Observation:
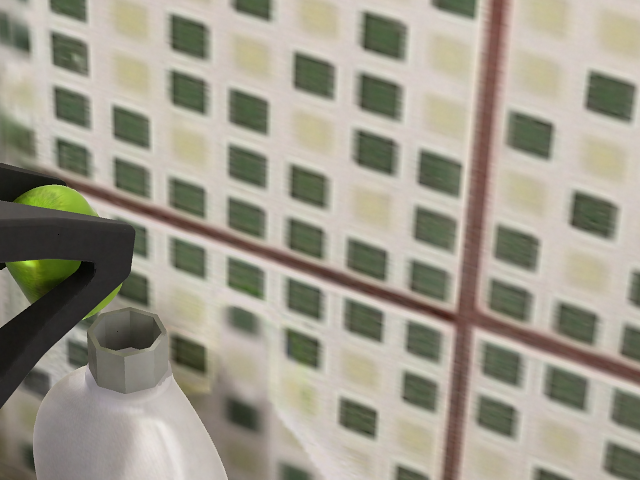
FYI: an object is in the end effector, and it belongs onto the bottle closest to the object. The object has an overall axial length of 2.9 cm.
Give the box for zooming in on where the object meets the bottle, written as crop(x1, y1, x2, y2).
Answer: crop(0, 180, 270, 450)
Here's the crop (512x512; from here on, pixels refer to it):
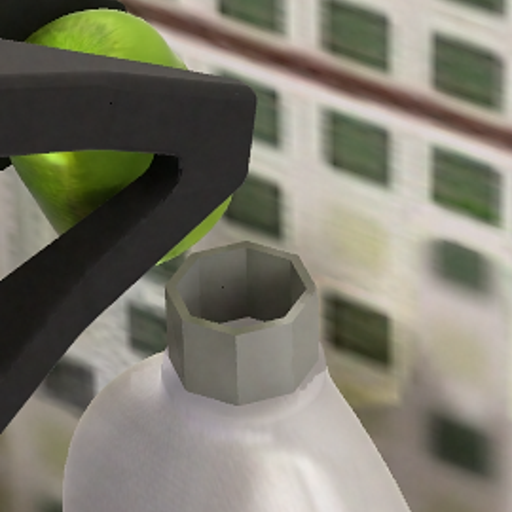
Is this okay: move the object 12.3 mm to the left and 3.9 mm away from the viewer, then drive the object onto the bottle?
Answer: Not yet. That move goes the wrong way. Tilt the object's upper end 19 deg to the right and 12 deg away from the viewer, pivoting on its bottom. Move the object 12.3 mm to the right and 3.9 mm away from the viewer. Then push it straight on.
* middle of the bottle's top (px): (241, 286)
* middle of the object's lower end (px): (148, 194)
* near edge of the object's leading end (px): (156, 268)
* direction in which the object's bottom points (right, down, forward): [0.27, 0.62, 0.74]
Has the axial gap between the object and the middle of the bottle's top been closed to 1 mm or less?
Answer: no
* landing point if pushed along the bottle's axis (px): (153, 308)
